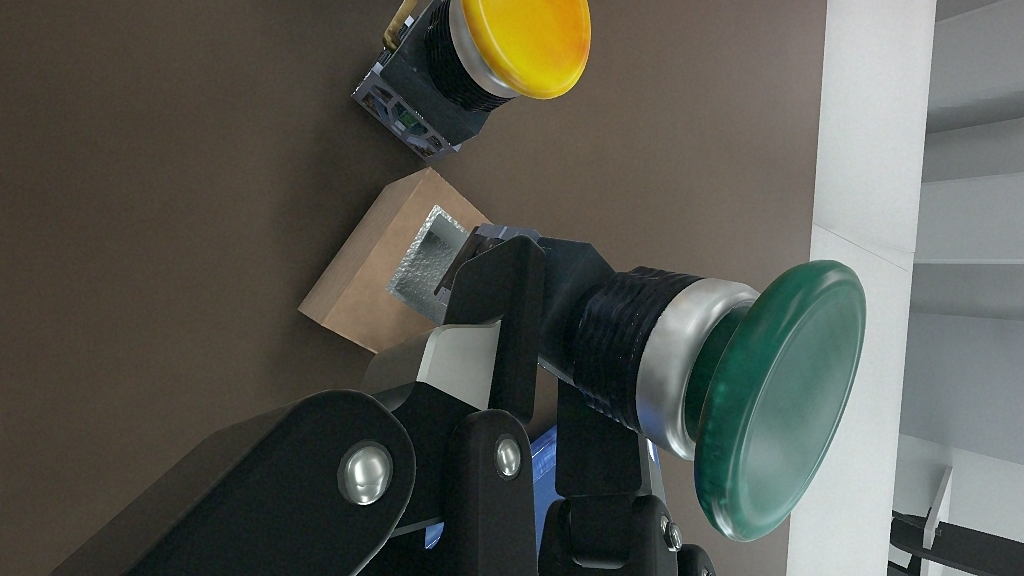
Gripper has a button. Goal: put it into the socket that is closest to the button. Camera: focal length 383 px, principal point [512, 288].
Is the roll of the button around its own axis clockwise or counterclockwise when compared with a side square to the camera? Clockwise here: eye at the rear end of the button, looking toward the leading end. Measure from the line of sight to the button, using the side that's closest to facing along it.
clockwise
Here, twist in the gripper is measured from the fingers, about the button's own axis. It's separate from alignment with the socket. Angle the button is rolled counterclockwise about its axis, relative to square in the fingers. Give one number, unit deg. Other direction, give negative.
0
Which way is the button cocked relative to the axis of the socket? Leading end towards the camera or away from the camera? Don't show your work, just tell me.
away
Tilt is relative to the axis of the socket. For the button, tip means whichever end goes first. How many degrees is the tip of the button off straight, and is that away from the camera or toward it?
2°, away from the camera
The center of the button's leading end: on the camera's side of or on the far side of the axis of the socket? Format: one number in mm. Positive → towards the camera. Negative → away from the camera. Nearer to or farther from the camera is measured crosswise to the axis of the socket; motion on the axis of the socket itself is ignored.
-1.9
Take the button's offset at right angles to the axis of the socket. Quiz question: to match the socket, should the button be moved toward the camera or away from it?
Toward it
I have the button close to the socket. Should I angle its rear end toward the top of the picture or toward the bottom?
Top
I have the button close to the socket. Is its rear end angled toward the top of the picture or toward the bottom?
Bottom
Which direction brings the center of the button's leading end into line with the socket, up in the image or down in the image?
up
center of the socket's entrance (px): [462, 284]
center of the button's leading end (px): [495, 291]
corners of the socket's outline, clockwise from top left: [439, 212], [520, 281], [483, 349], [390, 288]
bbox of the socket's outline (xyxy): [390, 212, 520, 349]
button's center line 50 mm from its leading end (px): [634, 346]
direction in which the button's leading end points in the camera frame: [-0.56, -0.20, 0.81]
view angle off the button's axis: 34°
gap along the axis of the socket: 16.3 mm
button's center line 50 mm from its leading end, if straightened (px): [646, 309]
